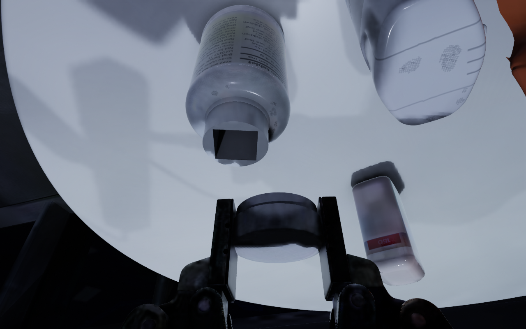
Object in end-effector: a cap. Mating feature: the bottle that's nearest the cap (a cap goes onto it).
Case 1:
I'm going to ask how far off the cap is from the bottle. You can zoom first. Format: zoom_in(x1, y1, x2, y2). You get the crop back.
zoom_in(180, 50, 440, 310)
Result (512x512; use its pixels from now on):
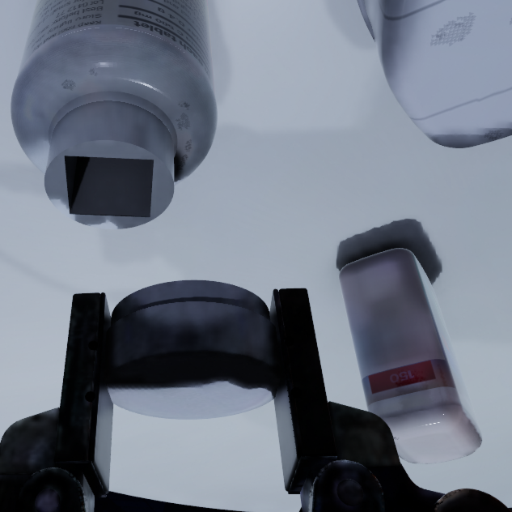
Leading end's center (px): (190, 320)
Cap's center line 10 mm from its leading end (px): (191, 361)
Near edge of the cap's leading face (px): (196, 279)
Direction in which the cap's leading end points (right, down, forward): [-0.01, -0.81, 0.59]
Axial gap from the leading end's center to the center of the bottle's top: 30.5 mm
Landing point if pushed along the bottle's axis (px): (187, 219)
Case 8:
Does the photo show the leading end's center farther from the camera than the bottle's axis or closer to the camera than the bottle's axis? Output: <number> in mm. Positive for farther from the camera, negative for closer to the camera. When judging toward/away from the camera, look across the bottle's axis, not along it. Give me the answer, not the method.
+11.4
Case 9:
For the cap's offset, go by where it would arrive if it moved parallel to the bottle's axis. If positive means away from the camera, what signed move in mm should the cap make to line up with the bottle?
-11.4 mm
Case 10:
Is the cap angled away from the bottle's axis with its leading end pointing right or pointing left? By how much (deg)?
1 deg left
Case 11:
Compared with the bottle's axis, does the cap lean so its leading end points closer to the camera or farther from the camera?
Closer
